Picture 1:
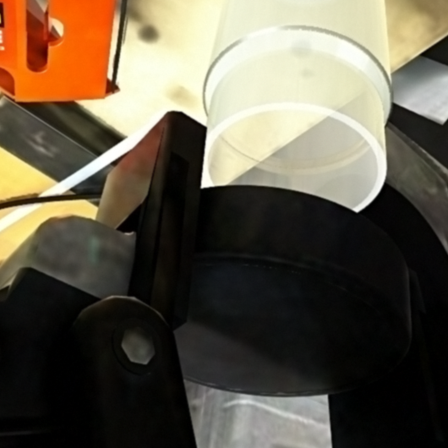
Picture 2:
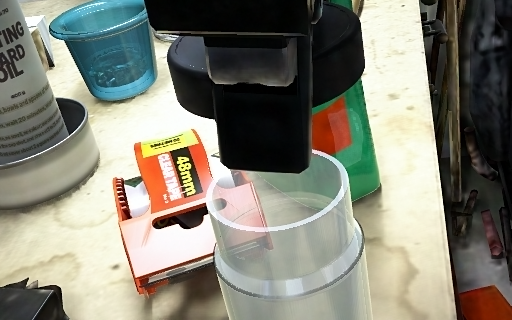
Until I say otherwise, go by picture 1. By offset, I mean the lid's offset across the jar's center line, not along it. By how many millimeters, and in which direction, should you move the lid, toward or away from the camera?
6 mm away from the camera

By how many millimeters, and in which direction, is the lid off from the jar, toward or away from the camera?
6 mm toward the camera

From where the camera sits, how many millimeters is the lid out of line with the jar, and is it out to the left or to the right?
4 mm, to the left
